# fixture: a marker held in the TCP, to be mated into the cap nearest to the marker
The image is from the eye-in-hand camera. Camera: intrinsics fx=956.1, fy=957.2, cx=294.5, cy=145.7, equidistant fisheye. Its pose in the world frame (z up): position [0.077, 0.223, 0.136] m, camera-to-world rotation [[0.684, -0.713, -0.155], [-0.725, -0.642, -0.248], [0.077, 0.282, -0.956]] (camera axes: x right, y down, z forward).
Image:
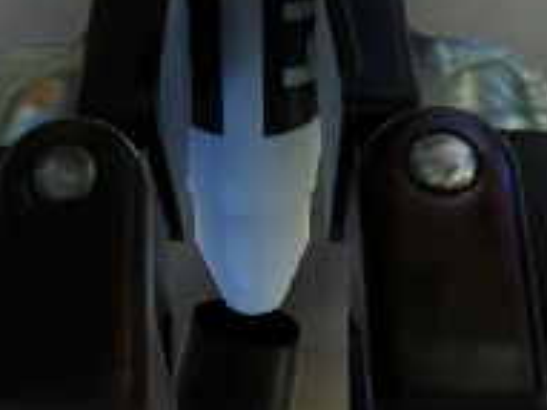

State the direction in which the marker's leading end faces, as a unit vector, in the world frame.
[-0.70, -0.68, -0.23]
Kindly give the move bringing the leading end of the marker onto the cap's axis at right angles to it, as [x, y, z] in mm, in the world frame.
[0.0, -0.1, -2.7]
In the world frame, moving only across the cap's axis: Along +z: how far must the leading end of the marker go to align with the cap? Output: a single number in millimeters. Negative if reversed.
-2.7
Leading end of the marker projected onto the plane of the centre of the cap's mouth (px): (246, 331)
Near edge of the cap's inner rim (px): (242, 346)
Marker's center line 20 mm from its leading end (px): (250, 165)
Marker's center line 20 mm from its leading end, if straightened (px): (281, 151)
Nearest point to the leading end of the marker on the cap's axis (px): (253, 286)
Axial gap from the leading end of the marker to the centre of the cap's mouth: 5.5 mm
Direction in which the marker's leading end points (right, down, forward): [-0.01, 0.87, 0.50]
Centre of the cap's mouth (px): (246, 322)
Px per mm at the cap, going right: 7.3
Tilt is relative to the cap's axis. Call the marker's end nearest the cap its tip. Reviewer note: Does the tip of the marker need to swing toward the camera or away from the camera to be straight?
The tip needs to swing 15° toward the camera.
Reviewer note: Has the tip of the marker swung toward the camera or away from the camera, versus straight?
The tip has swung 15° away from the camera.
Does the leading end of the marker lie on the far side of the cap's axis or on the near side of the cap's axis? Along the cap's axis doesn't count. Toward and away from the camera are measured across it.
Near side
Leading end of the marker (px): (253, 294)
